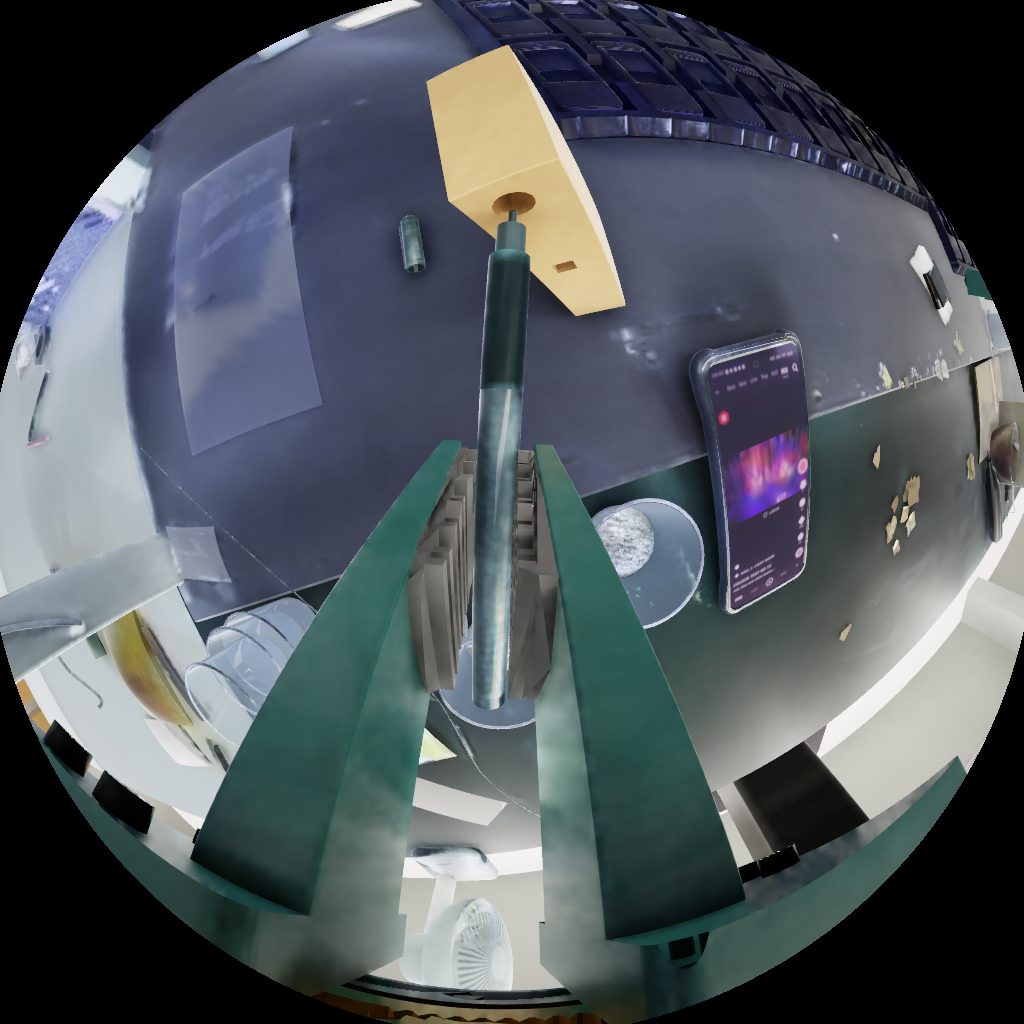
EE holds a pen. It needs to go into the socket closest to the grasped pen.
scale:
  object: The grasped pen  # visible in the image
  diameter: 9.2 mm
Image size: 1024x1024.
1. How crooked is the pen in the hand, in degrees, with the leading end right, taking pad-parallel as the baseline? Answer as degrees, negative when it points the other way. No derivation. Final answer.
0
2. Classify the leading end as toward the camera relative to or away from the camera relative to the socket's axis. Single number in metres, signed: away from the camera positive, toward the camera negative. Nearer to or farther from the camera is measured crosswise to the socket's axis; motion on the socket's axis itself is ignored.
+0.002
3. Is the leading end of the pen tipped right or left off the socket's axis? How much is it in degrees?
Right, 14 degrees
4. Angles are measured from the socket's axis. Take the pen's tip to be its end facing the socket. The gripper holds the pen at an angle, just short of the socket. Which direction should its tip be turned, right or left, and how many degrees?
Left, 14 degrees
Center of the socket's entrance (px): (513, 204)
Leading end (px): (513, 210)
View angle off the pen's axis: 55 degrees
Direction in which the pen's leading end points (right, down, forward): [0.05, -0.97, -0.22]
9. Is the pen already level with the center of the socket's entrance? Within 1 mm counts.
Yes
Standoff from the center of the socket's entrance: 0.000 m
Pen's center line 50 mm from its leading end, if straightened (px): (557, 409)
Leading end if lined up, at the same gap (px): (514, 205)
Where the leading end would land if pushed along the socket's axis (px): (512, 209)
